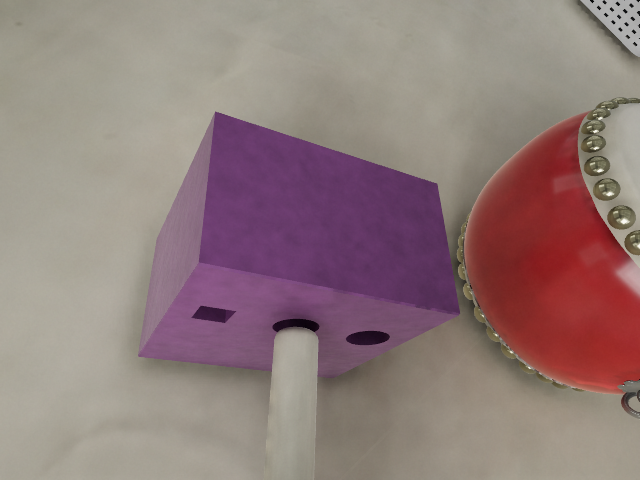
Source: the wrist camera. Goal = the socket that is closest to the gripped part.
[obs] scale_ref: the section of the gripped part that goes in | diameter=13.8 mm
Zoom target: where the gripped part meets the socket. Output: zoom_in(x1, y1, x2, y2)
zoom_in(160, 230, 410, 480)
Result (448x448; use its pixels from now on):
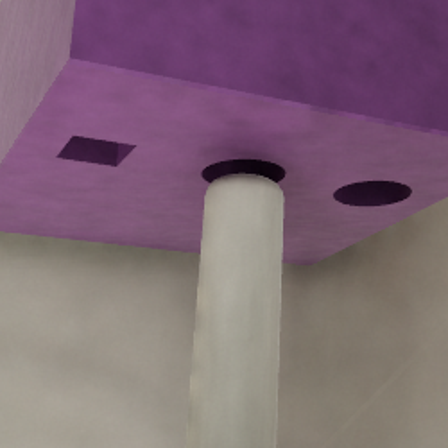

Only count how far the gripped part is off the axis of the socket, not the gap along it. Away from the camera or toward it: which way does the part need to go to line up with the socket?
away

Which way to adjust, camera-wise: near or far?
Far.

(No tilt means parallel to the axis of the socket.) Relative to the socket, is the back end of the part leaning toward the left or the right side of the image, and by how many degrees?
Toward the left side, 3 degrees
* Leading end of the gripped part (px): (245, 182)
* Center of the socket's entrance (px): (243, 174)
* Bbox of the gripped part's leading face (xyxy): [208, 169, 282, 195]
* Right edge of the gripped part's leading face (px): (282, 184)
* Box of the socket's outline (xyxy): [201, 159, 285, 188]
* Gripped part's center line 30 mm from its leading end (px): (235, 363)
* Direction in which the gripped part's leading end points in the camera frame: [0.03, -0.86, 0.51]
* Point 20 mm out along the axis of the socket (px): (243, 283)
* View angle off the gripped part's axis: 70°
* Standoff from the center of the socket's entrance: 4.3 mm
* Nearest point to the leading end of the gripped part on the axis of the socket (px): (243, 196)
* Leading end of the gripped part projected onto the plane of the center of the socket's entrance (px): (245, 159)
